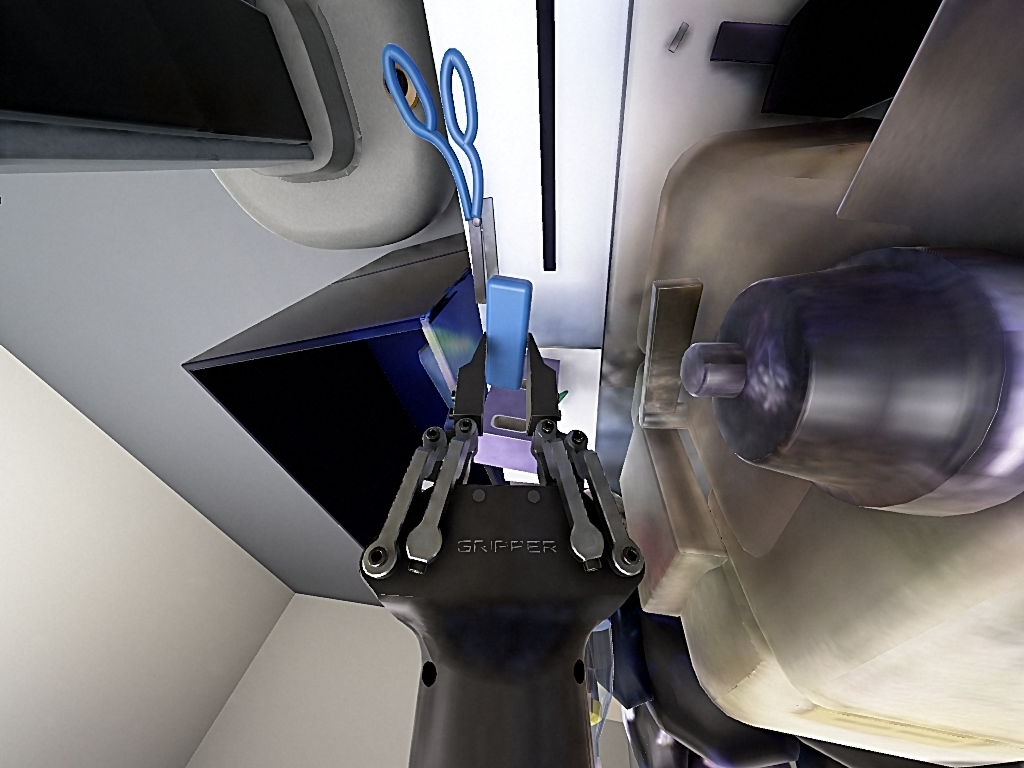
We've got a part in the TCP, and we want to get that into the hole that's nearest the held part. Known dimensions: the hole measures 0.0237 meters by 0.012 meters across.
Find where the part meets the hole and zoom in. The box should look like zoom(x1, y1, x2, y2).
zoom(380, 240, 610, 470)
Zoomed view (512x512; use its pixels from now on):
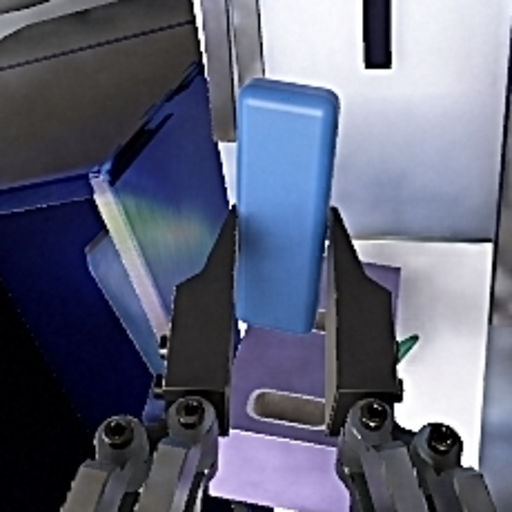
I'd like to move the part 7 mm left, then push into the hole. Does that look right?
No. That move goes the wrong way. Roll the part 2° counterclockwise, as seen from its back end. Shift the part 7 mm right. Then guide it straight in.
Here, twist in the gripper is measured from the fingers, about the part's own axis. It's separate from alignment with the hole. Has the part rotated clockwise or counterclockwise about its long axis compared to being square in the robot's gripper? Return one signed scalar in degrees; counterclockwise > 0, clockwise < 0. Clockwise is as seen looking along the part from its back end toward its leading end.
-13
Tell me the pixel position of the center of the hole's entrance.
(290, 408)
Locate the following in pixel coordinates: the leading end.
(276, 323)
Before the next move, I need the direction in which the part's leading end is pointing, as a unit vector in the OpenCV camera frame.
[-0.06, 0.78, 0.63]
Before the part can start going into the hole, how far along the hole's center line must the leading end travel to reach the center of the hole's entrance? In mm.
33 mm
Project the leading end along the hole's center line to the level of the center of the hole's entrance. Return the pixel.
(269, 407)
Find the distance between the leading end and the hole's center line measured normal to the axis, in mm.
7 mm
